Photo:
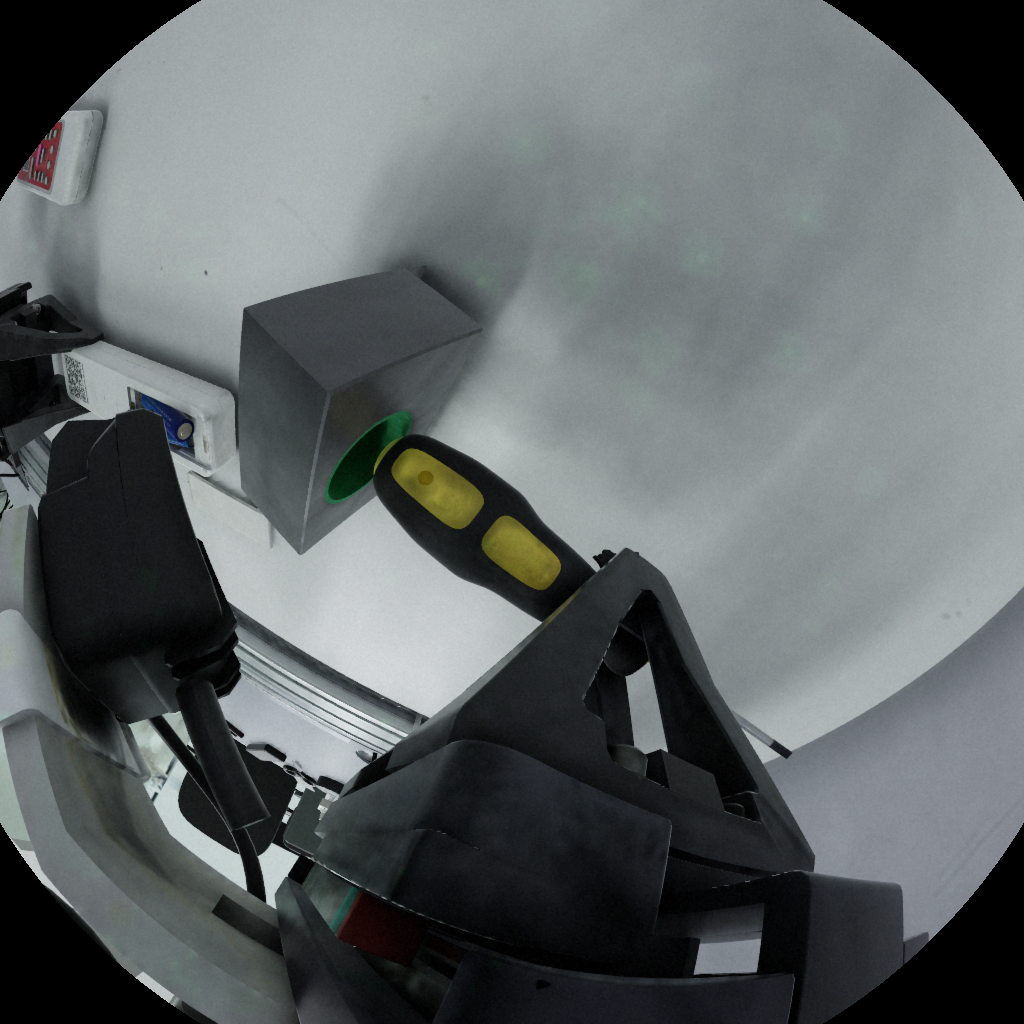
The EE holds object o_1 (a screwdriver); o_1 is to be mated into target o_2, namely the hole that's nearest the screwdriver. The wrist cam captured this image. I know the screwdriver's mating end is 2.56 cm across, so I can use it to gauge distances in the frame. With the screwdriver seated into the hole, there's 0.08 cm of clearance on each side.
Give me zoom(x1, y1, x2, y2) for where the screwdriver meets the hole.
zoom(230, 320, 630, 720)
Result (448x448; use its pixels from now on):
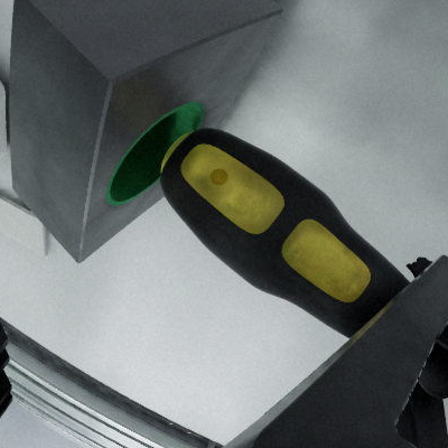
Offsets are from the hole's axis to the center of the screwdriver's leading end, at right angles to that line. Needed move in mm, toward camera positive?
4.9 mm
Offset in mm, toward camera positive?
-4.9 mm
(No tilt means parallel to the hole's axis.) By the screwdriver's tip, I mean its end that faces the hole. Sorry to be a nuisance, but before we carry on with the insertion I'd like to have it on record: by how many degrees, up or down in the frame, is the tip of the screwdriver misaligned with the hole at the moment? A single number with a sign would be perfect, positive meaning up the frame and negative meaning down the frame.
-5°
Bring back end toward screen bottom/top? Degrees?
Toward screen bottom, 5°
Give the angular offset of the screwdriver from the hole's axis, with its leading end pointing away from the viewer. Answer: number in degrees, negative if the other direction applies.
1
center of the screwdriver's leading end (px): [173, 148]
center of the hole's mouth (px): [156, 155]
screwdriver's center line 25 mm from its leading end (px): [258, 215]
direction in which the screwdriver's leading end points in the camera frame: [-0.79, -0.61, 0.00]
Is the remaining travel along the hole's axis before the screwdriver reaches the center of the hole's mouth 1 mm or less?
yes
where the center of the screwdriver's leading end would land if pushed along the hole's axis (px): [172, 147]
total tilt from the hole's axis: 5°
